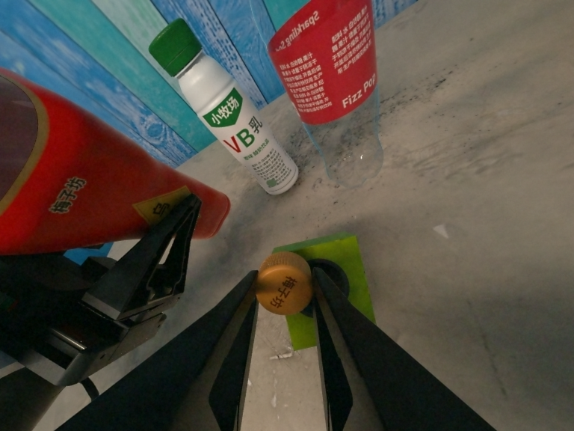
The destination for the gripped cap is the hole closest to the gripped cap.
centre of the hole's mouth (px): (318, 288)
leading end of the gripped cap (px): (284, 274)
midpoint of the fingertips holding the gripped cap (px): (285, 277)
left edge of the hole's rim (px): (293, 293)
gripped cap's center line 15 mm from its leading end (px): (284, 292)
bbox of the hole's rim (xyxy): [292, 262, 345, 314]
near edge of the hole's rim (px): (314, 263)
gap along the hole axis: 8 mm
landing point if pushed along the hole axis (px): (285, 270)
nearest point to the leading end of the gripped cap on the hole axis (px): (321, 294)
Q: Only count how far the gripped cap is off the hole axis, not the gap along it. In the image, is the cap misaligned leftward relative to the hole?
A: Yes
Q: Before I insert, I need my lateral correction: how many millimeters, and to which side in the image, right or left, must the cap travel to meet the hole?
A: 19 mm, right
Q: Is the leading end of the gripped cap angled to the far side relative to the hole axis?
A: no
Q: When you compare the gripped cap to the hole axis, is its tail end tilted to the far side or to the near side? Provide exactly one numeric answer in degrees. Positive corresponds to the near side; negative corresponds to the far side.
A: -13
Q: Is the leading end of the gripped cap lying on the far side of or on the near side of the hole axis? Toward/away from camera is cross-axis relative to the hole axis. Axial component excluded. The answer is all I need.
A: near side
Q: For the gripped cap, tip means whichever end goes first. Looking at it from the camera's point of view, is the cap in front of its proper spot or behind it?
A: front
